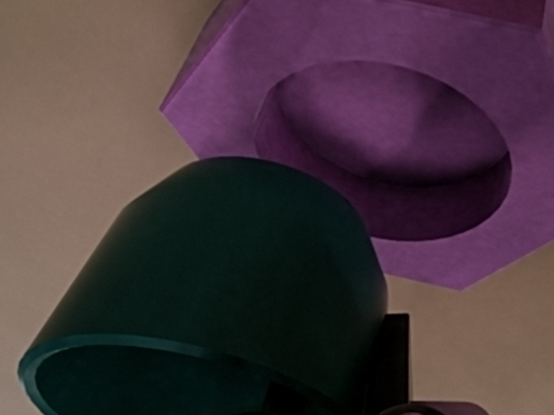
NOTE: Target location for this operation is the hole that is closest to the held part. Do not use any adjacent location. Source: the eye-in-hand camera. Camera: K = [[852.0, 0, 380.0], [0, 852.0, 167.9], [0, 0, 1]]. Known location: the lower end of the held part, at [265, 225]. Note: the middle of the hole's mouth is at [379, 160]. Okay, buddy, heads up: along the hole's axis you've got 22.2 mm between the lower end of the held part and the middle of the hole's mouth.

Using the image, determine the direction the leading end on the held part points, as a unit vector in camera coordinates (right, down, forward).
[0.17, -0.76, 0.62]
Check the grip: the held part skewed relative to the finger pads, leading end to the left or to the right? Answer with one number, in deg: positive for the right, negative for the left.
10.2
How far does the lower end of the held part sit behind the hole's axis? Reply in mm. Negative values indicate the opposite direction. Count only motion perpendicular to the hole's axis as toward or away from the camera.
5
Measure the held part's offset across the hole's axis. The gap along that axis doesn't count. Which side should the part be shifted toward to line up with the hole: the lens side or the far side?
the lens side
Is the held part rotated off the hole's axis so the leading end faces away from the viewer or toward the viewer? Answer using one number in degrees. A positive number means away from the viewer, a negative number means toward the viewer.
-1.4
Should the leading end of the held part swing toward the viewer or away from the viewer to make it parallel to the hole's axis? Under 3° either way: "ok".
ok
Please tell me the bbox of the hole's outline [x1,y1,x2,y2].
[253, 60, 512, 241]
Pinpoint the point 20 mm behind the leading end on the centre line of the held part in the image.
[238, 308]
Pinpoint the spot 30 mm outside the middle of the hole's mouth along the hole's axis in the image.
[348, 271]
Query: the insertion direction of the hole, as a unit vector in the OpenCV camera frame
[0.21, -0.74, 0.64]
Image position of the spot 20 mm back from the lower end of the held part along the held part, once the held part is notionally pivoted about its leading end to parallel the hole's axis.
[235, 306]
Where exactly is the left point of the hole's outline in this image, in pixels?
[254, 119]
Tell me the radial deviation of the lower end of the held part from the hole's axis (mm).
20
